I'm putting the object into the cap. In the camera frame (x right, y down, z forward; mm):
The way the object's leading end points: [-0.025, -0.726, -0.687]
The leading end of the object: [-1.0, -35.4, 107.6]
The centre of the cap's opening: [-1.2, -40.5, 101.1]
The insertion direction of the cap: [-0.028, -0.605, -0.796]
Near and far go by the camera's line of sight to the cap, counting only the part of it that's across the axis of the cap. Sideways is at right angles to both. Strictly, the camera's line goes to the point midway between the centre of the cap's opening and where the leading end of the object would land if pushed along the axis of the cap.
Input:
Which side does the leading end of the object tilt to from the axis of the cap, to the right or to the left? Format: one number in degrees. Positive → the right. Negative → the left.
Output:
0
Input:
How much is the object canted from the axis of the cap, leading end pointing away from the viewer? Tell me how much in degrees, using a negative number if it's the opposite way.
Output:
9
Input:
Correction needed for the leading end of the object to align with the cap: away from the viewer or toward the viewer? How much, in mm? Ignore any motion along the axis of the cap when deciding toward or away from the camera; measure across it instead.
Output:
0.2 mm away
